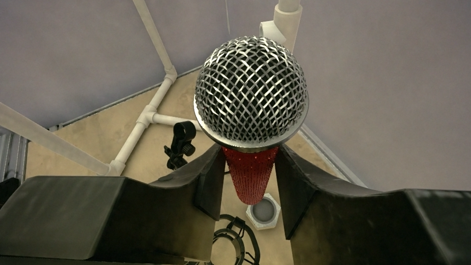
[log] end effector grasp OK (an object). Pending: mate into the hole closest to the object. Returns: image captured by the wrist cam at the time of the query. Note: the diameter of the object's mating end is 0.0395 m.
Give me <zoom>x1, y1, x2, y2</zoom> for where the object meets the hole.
<zoom>200, 120, 330, 250</zoom>
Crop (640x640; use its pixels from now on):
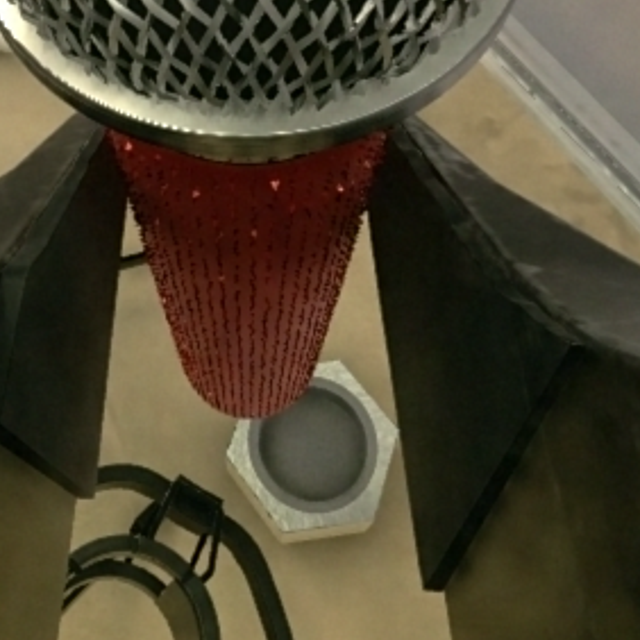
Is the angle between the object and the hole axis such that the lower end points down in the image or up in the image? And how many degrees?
up, 4°
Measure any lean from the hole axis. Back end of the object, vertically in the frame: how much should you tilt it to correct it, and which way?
4°, up
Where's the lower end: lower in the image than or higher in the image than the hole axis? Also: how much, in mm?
higher, 0.9 mm
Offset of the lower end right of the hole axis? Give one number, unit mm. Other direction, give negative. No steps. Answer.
-24.5
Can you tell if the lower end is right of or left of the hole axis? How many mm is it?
left, 24.5 mm
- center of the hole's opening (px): [312, 442]
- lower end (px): [248, 350]
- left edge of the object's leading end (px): [183, 351]
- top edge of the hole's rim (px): [308, 386]
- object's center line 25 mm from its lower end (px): [248, 330]
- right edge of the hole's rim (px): [367, 441]
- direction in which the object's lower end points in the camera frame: [0.07, 0.48, 0.87]
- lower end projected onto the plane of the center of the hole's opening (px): [252, 440]
